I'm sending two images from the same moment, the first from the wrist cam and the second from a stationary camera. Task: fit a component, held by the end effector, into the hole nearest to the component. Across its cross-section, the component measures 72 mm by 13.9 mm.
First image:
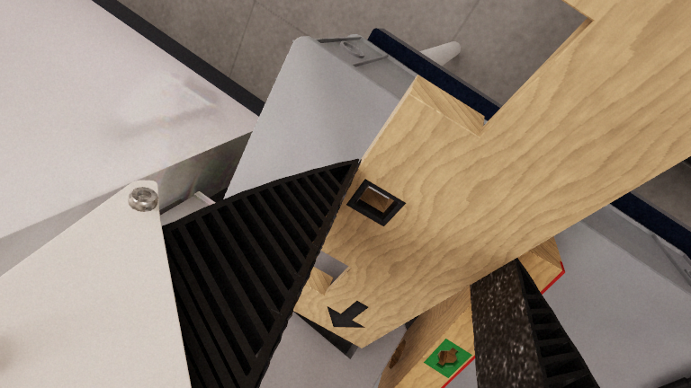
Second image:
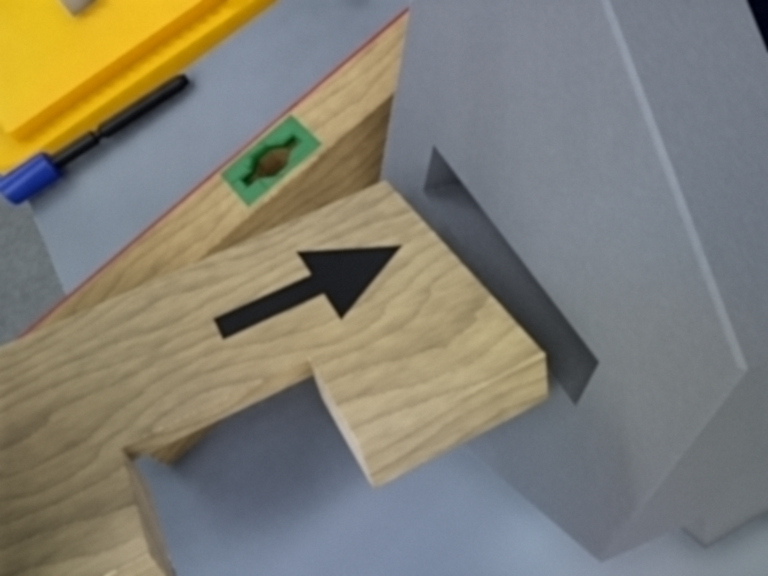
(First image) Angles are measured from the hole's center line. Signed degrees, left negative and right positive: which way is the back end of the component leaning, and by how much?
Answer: +7°
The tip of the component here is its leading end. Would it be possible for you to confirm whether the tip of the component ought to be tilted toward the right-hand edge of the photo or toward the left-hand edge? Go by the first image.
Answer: It ought to be tilted toward the right-hand edge.
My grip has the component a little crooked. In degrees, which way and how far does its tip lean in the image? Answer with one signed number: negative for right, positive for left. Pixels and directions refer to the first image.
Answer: 7°
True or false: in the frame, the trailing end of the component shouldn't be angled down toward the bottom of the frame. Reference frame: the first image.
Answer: False
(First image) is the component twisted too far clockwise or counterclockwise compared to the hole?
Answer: counterclockwise
